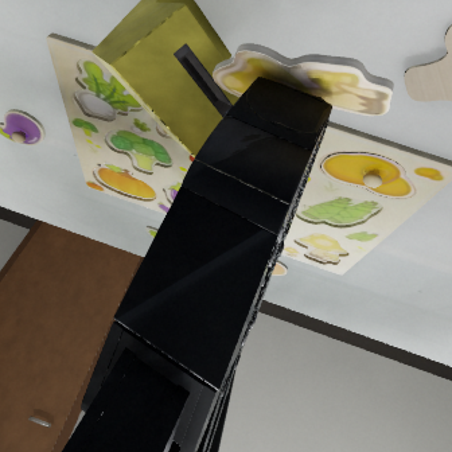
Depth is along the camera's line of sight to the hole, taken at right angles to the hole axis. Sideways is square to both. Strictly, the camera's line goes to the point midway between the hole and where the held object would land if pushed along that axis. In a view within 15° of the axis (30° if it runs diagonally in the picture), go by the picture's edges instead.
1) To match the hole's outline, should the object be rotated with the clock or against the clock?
with
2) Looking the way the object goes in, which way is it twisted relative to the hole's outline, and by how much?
Counterclockwise, 17°
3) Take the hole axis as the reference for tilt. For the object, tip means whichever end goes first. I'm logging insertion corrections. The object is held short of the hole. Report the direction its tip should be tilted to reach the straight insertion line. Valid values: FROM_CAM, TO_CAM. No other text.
FROM_CAM
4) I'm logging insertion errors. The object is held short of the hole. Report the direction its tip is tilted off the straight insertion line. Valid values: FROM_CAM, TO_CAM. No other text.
TO_CAM
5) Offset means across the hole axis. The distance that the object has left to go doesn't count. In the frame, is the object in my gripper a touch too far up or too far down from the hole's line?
up
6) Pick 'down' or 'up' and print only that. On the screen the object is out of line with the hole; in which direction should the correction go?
down
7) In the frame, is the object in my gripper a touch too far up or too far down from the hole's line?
up
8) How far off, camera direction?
1.0 mm too close to the camera.
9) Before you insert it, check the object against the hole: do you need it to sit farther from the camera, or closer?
Farther
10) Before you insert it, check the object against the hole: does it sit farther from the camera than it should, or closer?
Closer
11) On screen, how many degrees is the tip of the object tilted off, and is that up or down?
16°, down
